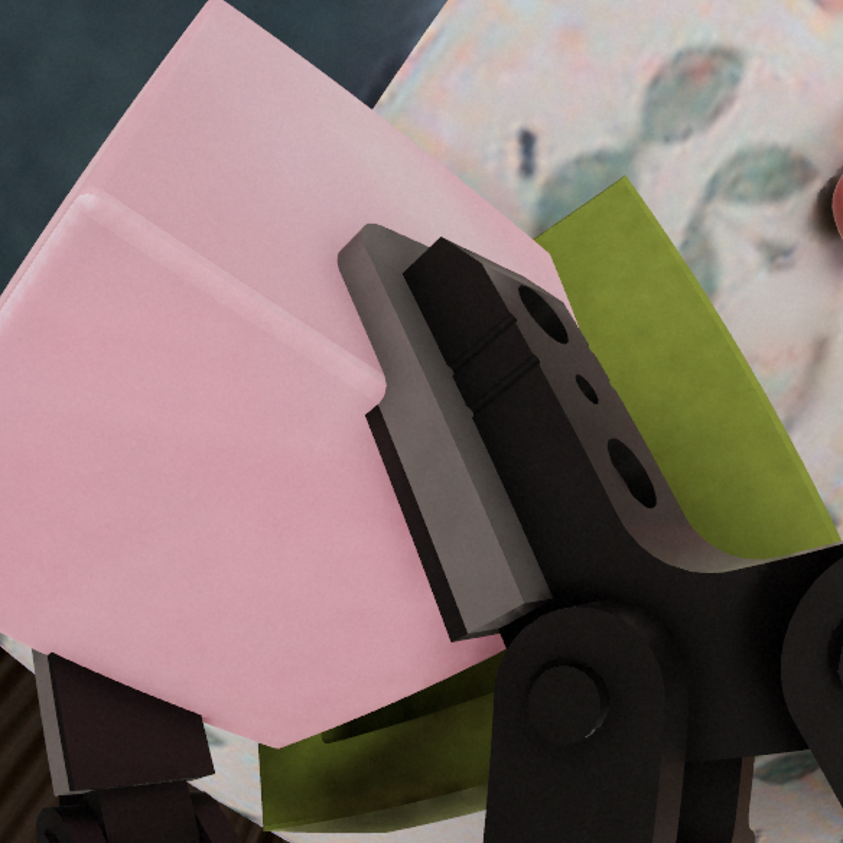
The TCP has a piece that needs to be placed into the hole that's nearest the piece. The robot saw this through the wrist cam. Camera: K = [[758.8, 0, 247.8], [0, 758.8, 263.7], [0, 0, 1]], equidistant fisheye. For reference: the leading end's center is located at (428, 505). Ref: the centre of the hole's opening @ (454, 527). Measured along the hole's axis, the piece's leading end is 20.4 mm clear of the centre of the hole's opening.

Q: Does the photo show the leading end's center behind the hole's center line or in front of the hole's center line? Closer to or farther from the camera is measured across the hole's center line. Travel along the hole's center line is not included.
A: In front
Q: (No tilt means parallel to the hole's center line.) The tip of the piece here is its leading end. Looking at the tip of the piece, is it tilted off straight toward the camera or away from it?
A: Toward
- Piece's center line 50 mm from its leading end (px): (152, 344)
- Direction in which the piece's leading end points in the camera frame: [0.81, 0.54, 0.24]
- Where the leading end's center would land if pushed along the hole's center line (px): (489, 540)
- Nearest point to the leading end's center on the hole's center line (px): (391, 491)
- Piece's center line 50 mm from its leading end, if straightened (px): (192, 361)
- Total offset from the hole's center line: 8 mm
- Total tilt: 17°
